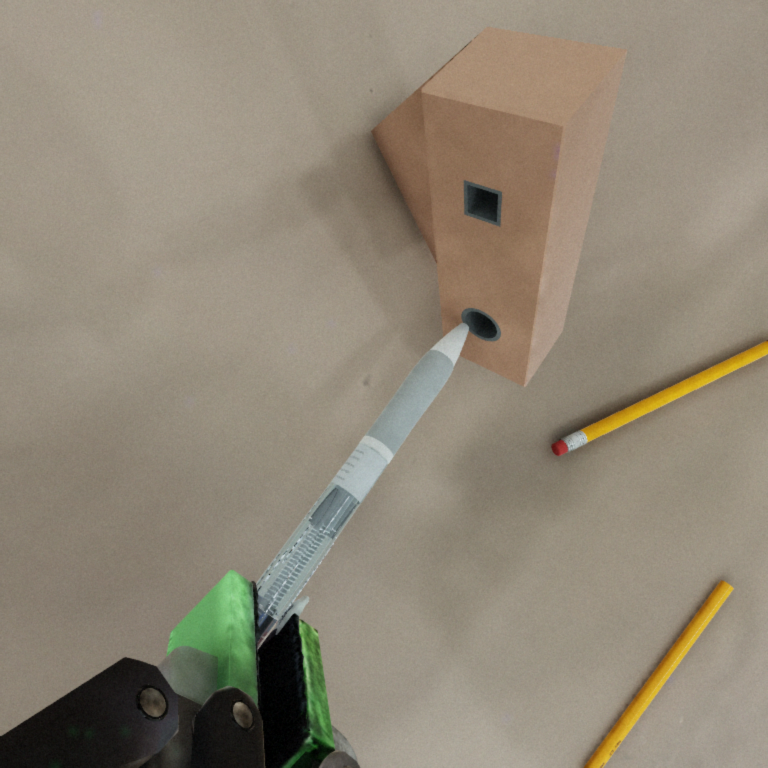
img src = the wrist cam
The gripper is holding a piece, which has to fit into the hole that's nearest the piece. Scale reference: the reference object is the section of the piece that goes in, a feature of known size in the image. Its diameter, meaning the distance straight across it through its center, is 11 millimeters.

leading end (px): (464, 326)
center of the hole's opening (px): (480, 325)
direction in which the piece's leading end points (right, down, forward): [0.56, -0.74, 0.37]
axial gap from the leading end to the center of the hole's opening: 0.3 mm
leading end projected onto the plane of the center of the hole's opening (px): (465, 325)
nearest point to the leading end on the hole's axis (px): (480, 325)
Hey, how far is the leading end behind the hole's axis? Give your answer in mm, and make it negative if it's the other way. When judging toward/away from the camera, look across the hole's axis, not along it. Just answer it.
5.8
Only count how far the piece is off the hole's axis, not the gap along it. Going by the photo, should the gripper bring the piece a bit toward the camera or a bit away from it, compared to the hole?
A bit toward the camera, 5.8 mm.
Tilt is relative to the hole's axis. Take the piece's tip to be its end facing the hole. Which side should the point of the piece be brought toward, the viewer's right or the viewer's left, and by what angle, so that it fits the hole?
The viewer's right, 1.6°
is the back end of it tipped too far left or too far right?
right
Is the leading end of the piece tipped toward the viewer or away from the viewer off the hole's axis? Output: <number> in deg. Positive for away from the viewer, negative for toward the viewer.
0.7
